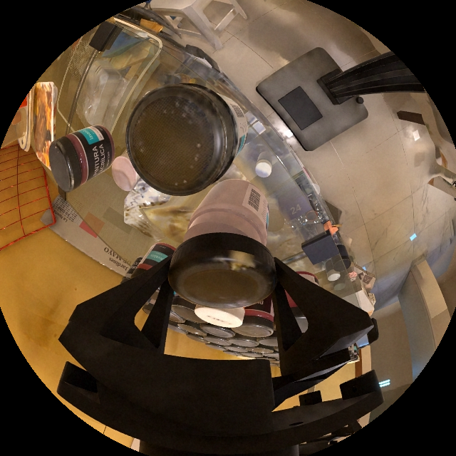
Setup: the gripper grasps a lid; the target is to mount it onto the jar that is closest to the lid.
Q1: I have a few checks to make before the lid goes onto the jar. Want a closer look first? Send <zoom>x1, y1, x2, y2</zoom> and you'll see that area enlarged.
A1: <zoom>110, 180, 290, 360</zoom>
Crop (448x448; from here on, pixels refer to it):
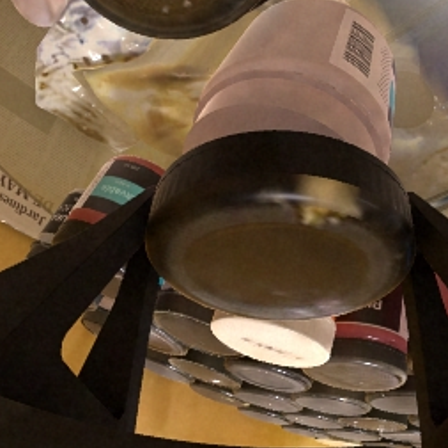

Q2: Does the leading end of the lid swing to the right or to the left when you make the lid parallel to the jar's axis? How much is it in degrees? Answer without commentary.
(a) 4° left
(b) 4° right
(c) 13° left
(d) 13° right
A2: d

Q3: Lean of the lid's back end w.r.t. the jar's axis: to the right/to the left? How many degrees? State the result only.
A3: right, 13°

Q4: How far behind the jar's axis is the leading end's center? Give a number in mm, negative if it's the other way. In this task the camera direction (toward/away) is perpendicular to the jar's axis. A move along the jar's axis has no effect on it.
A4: -7

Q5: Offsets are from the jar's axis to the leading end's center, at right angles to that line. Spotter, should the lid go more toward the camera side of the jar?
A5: No

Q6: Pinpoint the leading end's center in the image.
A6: (281, 225)

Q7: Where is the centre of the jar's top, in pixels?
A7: (273, 184)

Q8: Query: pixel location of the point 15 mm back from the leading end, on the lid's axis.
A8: (279, 275)

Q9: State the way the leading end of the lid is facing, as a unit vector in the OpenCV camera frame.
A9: [0.01, -0.65, 0.76]

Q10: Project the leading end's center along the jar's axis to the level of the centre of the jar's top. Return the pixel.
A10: (296, 177)
